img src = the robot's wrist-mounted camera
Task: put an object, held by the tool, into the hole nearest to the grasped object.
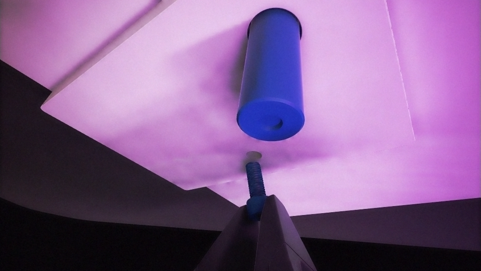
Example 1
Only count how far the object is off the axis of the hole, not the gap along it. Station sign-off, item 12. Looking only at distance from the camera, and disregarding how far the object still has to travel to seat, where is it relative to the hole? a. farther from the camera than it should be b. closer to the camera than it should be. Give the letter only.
b
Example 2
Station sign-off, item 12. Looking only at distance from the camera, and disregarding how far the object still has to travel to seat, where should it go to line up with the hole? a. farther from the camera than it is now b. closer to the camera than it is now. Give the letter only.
a
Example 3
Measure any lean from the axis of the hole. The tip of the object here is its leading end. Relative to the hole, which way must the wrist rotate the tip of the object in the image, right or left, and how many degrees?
Right, 13 degrees
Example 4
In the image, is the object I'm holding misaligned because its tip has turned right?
No
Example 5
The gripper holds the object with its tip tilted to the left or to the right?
The tip is tilted to the left.
